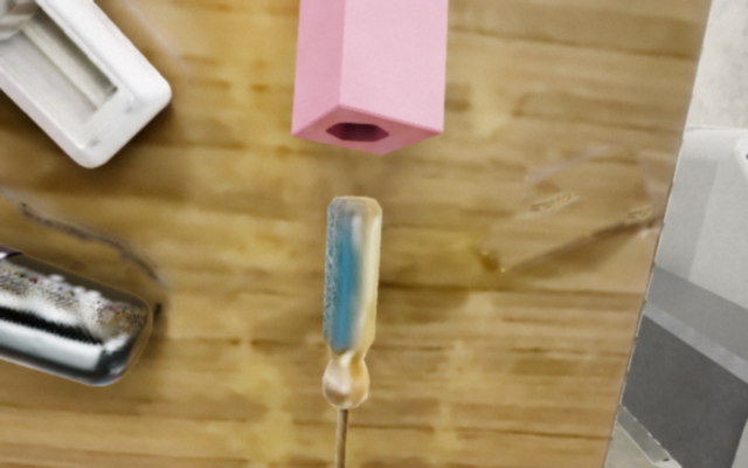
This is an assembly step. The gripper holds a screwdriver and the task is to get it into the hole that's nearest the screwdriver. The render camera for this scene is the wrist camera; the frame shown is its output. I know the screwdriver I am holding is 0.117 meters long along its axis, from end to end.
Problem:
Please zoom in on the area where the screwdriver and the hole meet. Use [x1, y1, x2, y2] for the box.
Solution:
[140, 40, 480, 380]
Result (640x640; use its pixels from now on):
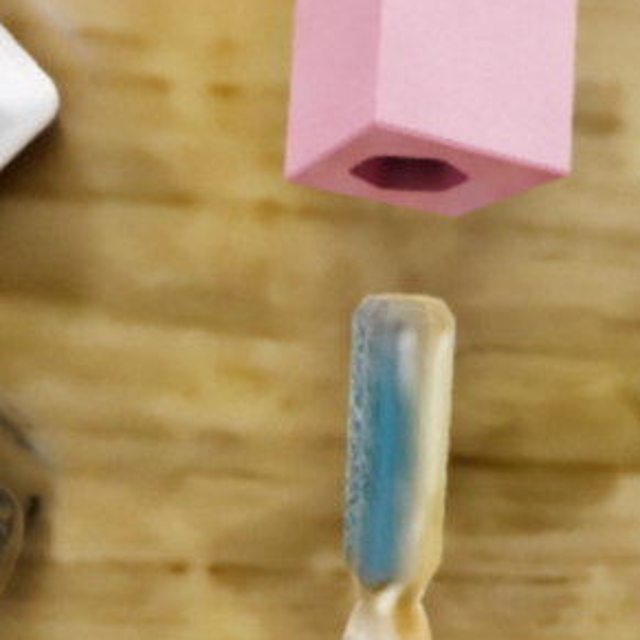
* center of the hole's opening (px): (409, 175)
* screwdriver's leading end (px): (405, 294)
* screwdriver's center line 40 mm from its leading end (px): (391, 574)
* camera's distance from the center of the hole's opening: 11.3 cm
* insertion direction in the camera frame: [0.05, -1.00, 0.08]
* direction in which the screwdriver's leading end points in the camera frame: [0.06, -0.98, -0.18]
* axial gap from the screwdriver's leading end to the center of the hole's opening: 15.1 mm
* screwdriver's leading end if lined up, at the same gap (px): (403, 289)
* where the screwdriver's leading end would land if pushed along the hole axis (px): (411, 184)
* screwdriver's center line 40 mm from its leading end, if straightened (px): (388, 598)

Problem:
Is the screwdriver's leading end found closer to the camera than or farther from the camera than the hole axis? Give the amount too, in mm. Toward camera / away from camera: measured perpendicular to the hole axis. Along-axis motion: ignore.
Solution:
farther, 4.1 mm

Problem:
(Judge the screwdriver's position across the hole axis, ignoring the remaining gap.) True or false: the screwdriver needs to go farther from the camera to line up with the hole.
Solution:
False

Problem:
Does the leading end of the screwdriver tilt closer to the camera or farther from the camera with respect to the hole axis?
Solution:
closer

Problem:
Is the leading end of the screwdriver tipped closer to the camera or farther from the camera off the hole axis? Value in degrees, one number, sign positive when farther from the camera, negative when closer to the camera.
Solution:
-15
